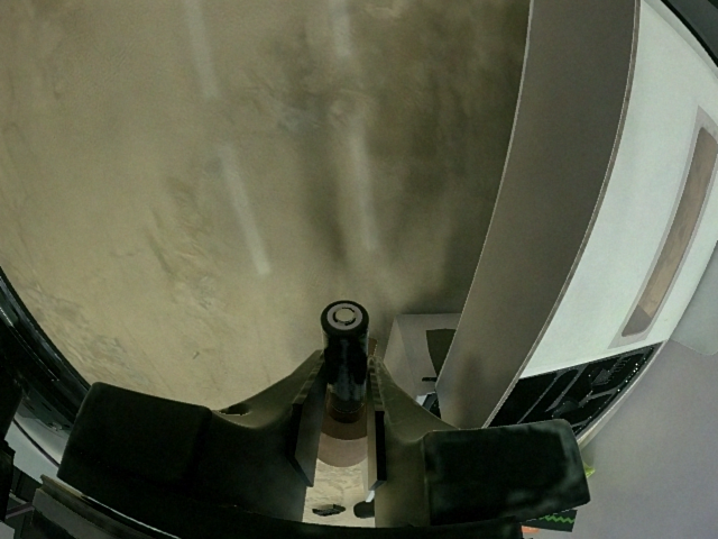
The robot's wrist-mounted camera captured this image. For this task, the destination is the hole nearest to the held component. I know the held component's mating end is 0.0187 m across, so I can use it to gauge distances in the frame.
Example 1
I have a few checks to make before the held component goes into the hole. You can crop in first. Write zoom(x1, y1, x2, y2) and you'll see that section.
zoom(280, 270, 460, 450)
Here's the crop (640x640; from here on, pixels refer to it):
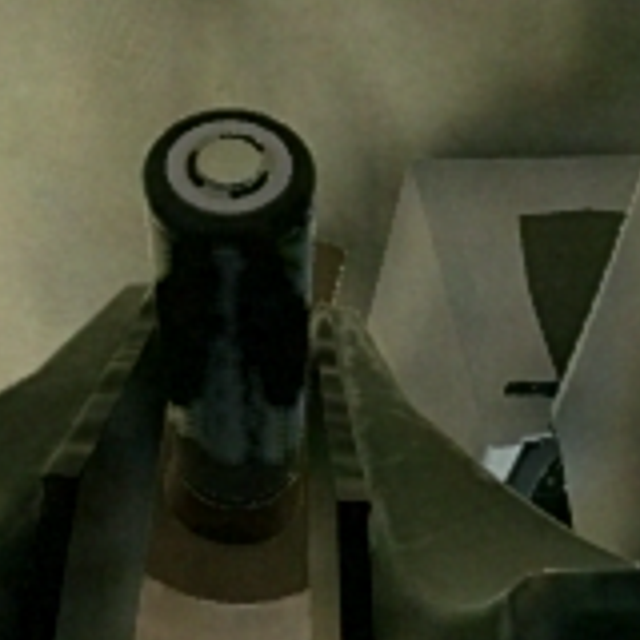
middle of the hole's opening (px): x=234, y=485
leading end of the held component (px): x=237, y=457
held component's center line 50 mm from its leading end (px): x=232, y=253
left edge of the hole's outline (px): x=164, y=473
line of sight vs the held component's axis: 28 degrees
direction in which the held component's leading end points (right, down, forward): [-0.02, 0.78, 0.63]
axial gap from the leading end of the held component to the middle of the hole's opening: 9 mm
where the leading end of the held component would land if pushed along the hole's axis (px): x=232, y=487
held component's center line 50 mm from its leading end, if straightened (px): x=276, y=225
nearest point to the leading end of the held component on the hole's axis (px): x=239, y=455
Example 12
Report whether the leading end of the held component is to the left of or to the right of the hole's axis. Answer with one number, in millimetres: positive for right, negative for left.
0
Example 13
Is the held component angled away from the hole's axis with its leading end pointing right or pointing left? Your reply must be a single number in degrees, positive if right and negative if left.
5
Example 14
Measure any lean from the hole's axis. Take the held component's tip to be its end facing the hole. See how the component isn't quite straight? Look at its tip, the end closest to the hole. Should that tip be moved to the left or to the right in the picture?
Left
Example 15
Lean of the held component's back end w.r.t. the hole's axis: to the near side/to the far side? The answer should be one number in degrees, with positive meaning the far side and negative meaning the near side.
-6
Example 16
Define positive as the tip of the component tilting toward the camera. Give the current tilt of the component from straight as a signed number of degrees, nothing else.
-6
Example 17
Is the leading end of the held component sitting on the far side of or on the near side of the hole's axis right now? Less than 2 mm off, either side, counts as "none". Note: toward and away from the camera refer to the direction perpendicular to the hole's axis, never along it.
none
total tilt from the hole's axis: 8 degrees
